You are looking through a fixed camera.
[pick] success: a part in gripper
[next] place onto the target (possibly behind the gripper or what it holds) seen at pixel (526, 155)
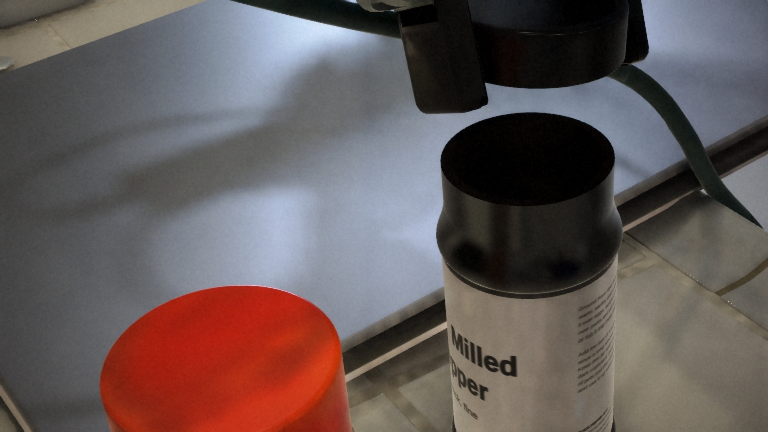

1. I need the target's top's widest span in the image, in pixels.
175 px
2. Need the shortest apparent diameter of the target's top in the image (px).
93 px
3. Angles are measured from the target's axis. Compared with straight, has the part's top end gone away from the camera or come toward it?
Away
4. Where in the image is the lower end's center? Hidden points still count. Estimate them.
(532,53)
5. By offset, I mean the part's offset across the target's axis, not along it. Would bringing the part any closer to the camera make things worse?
No
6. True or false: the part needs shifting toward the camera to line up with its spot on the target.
True
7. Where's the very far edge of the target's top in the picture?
(526,111)
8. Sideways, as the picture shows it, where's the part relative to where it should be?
Too far right
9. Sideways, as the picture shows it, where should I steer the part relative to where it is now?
Further left
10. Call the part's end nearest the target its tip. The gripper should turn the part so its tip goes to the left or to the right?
So the tip goes to the right.
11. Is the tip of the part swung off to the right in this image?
No.
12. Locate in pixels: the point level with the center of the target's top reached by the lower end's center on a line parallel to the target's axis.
(533,87)
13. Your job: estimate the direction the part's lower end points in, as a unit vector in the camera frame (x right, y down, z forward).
[0.02, 0.87, 0.50]
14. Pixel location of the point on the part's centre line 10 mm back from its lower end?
(534,14)
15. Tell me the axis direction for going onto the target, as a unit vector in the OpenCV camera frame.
[0.08, 0.82, 0.57]
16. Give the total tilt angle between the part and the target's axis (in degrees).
6°
